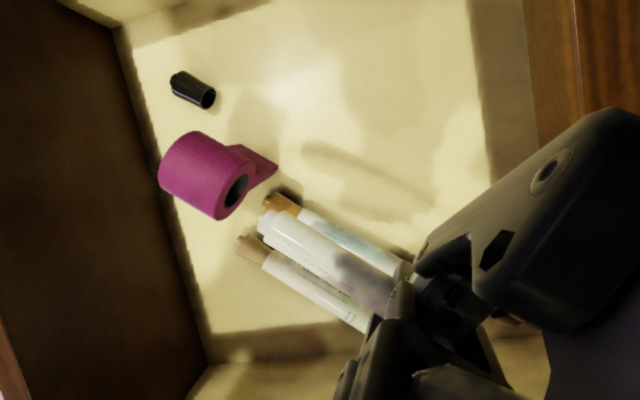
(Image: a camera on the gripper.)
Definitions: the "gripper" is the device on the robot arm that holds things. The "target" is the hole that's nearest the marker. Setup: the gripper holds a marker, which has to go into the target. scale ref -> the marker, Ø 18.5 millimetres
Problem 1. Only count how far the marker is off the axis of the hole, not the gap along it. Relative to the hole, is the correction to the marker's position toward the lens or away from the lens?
Away from the lens
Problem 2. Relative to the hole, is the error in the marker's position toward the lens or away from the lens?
Toward the lens
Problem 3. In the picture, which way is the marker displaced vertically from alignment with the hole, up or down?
Down
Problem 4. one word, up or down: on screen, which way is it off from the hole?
down
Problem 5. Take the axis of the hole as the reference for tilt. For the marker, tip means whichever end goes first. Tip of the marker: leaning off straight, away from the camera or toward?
Away
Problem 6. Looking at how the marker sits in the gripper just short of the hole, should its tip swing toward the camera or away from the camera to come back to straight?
Its tip should swing 9° toward the camera.
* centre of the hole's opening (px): [236, 191]
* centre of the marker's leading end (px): [259, 216]
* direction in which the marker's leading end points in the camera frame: [-0.85, -0.49, 0.22]
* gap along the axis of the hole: 19.8 mm
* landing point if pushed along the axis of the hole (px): [225, 197]
